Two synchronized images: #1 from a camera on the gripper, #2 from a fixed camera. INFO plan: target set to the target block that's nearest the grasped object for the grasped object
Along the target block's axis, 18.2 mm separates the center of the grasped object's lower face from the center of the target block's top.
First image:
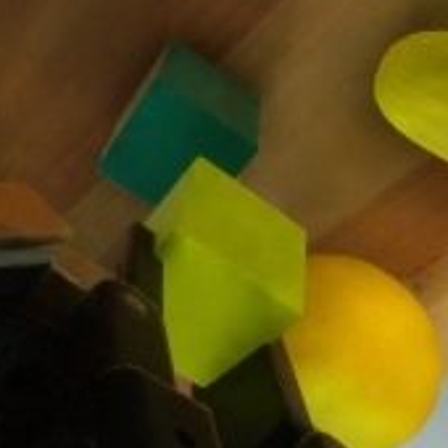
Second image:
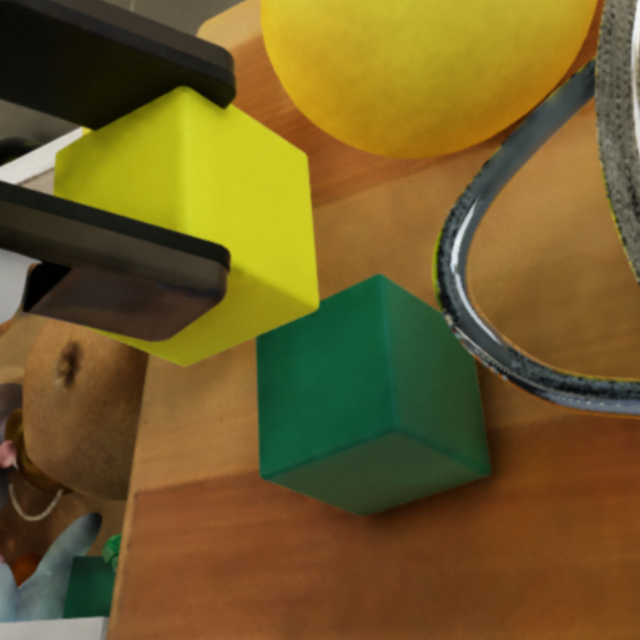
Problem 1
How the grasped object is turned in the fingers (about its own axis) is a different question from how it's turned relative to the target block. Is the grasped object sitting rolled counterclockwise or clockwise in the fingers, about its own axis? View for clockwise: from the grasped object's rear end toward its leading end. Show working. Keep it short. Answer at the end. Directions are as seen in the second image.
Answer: Across its leading end, its midline runs from [243, 187] to [250, 341]
Square in the fingers, that would run from [249, 185] to [244, 344]
So it's rolled about 5° counterclockwise
=> Counterclockwise

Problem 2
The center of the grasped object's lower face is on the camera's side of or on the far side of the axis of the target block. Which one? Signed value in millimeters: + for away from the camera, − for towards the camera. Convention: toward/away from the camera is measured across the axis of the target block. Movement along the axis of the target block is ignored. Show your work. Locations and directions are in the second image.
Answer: The second image: leading end at [247, 261], target block at [318, 374]
The first image: leading end at [215, 235], target block at [175, 161]
Let g be the gap along the axis, d the offset away from the second image's camera, and s the offset downward in the second image
s ≈ -10.8 mm
In the second image it looks 18.8 mm out along the axis: 0.71 g + 0.7 d + 0.03 s = 18.8
In the first image it looks 13.6 mm out along the axis: 0.5 g - 0.41 d - 0.76 s = 13.6
Solving: g = 18.1 mm, d = 8.9 mm
=> +8.9

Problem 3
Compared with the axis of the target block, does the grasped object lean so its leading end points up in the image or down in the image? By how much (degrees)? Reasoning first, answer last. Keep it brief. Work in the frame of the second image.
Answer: Leading end at [247, 261]
20 mm back along its center line: [159, 215]
If it were straight, that would be at [158, 210]
The difference has a component of 4.3 px down in the image
At about 6.58 px/mm, that's 4.3 / 6.58 = 0.7 mm
Its rear end leans asin(0.7 / 20) = 2° that way, so its leading end points up in the image
=> 2 degrees up

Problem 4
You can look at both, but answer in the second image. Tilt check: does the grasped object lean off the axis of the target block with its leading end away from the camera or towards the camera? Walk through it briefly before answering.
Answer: If it were straight, the grasped object would be seen about 51° from end-on
It's seen about 49° from end-on
Its rear end leans 51 - 49 = 2° towards the camera, so its leading end points away from the camera
=> Away

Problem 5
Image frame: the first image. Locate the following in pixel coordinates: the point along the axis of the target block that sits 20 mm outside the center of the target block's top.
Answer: [163, 206]

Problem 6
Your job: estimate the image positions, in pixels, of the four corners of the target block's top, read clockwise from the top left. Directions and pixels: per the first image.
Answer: [155, 79], [261, 150], [192, 232], [93, 172]

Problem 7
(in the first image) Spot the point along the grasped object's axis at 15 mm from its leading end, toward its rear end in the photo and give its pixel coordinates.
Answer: [206, 275]

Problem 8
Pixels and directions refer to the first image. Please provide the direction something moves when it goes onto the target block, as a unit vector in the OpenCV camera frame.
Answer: [0.10, -0.60, 0.79]

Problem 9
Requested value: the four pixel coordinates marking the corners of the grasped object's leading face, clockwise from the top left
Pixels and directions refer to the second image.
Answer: [182, 220], [310, 153], [323, 311], [184, 370]

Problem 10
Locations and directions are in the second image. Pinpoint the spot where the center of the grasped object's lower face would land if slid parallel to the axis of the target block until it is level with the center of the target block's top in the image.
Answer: [317, 302]

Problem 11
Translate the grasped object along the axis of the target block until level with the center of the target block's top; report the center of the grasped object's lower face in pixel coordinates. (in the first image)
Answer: [221, 193]

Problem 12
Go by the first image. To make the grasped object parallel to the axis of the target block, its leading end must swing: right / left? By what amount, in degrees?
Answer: 3 degrees left

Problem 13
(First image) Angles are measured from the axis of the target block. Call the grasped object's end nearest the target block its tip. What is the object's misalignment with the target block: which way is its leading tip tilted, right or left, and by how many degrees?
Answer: Right, 3 degrees
